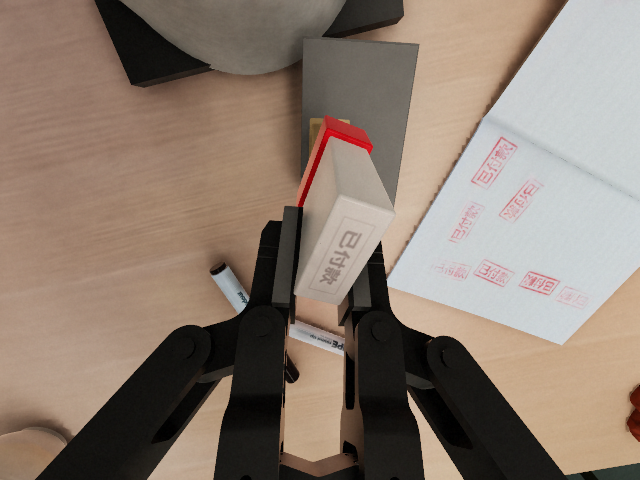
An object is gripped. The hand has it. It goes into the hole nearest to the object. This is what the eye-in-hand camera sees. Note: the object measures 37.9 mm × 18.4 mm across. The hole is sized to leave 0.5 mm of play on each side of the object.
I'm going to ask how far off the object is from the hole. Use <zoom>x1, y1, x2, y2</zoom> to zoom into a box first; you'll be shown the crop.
<zoom>210, 40, 420, 250</zoom>
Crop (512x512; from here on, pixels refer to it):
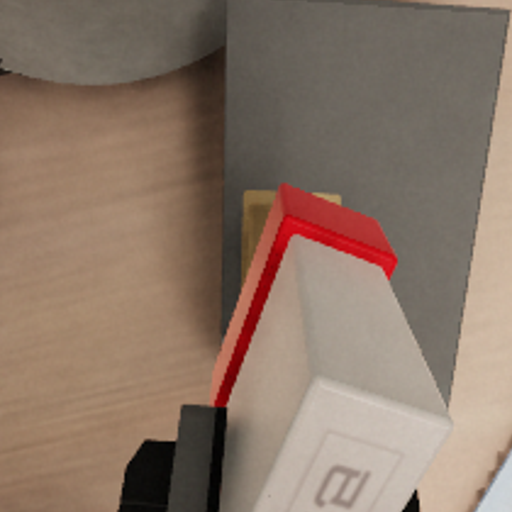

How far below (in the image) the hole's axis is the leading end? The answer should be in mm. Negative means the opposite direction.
-2.8

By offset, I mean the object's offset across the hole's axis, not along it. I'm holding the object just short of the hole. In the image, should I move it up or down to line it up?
down

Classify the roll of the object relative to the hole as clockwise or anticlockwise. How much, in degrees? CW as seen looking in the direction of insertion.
Clockwise, 17°

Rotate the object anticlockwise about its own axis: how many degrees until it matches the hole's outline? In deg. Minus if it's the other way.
17

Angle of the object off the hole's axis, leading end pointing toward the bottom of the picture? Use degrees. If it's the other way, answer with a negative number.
-14

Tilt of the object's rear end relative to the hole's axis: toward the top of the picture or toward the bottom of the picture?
Down

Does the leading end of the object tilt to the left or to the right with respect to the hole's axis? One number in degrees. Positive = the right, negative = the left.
2

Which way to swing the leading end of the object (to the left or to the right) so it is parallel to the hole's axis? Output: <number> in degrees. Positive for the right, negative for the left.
-2

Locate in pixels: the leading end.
(289, 302)

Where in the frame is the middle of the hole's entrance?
(287, 294)

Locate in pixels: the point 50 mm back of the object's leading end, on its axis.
(306, 451)

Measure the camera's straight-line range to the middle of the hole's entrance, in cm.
16.3 cm

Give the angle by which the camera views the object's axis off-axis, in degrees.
21°

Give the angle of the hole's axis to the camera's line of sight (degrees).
8°

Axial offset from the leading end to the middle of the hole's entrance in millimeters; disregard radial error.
Hard to tell when looking along the axis: roughly 28 to 45 mm. A look from the side would help.

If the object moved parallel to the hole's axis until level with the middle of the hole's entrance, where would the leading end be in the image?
(278, 282)

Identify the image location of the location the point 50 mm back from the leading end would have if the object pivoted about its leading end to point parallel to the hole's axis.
(322, 359)

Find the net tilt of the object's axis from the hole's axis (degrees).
14°
